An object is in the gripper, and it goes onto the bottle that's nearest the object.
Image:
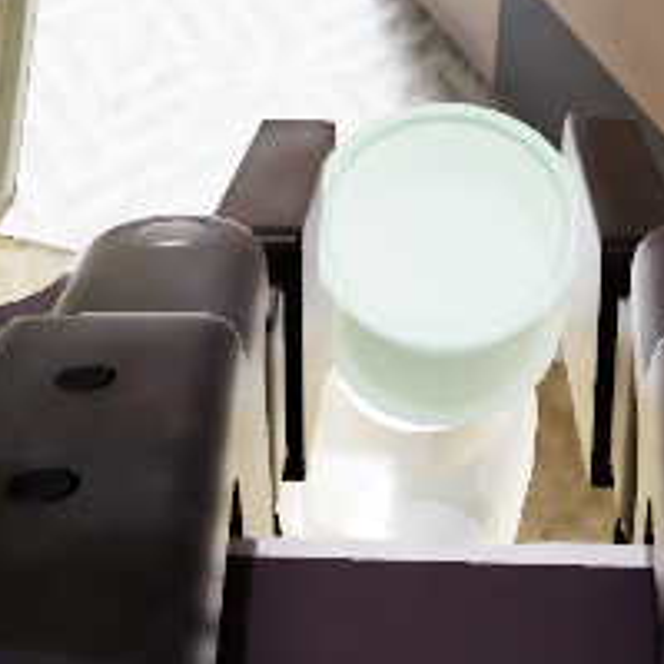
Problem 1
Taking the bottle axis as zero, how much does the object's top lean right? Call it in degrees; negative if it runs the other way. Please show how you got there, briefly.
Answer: Lower end at (440, 315)
20 mm back along its center line: (445, 222)
If it were straight, that would be at (446, 209)
The difference has a component of 0.4 px left
At about 11.4 px/mm, that's 0.4 / 11.4 = 0.0 mm
Its top leans asin(0.0 / 20) = 0° that way
=> 0
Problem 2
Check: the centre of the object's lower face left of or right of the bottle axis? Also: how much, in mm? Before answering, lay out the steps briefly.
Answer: Lower end at (440, 315), bottle at (420, 351)
Gap along the axis ≈ 8.0 mm
Pushed straight on, it lands at (439, 350)
Its miss has a component of 18.3 px right
Scale that way ≈ 9.27 px/mm
Offset = 18.3 / 9.27 = 2.0 mm
=> right, 2.0 mm
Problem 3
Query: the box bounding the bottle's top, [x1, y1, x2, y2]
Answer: [332, 274, 509, 433]
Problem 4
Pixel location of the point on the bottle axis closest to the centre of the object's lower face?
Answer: (421, 317)
